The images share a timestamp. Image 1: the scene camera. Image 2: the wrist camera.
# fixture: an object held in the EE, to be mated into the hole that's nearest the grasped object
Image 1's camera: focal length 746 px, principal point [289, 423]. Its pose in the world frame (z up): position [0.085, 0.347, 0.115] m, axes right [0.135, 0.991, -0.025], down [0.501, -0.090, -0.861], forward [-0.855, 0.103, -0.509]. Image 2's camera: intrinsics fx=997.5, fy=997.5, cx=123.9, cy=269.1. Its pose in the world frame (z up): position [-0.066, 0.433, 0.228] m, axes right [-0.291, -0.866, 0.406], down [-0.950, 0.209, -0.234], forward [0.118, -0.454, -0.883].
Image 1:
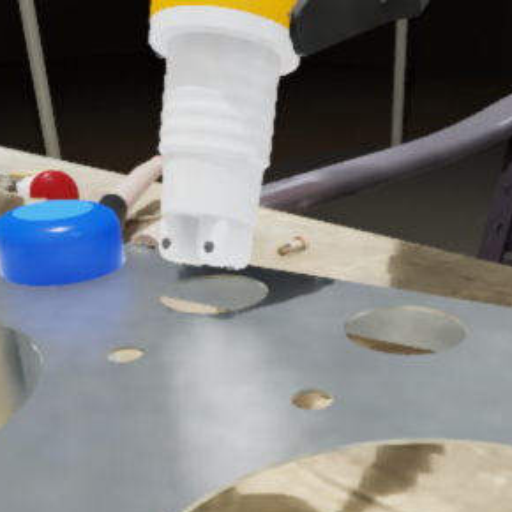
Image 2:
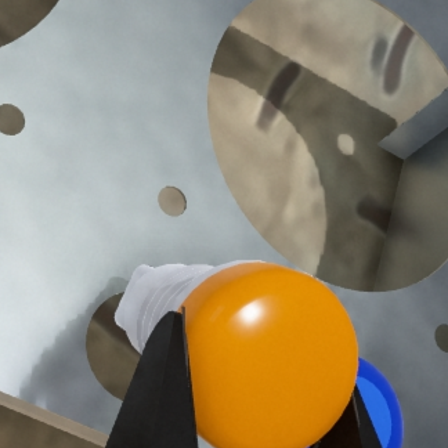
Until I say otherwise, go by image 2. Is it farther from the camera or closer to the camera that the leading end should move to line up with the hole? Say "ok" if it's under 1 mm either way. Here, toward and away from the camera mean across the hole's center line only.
closer
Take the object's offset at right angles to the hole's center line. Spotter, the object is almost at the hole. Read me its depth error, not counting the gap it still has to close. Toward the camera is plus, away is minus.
-2.4 mm
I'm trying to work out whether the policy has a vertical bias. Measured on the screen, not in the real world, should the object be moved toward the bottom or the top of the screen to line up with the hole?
Bottom
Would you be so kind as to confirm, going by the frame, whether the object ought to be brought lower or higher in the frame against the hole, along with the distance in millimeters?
Lower, 6.0 mm
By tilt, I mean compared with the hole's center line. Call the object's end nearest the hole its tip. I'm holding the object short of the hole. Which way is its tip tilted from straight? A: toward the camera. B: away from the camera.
B
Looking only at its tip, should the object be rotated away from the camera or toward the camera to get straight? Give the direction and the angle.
Toward the camera, 14°
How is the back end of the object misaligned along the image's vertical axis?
Tilted down
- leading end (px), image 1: [203, 266]
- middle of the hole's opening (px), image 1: [214, 292]
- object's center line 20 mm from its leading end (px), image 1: [214, 156]
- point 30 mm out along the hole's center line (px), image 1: [201, 134]
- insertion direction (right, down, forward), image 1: [0.03, 0.86, 0.51]
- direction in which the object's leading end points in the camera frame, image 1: [-0.12, 0.98, 0.16]
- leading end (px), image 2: [155, 304]
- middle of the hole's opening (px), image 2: [139, 347]
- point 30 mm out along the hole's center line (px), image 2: [218, 316]
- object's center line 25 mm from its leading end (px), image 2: [208, 333]
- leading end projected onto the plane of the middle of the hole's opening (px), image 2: [137, 313]
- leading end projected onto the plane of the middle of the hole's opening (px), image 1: [207, 304]
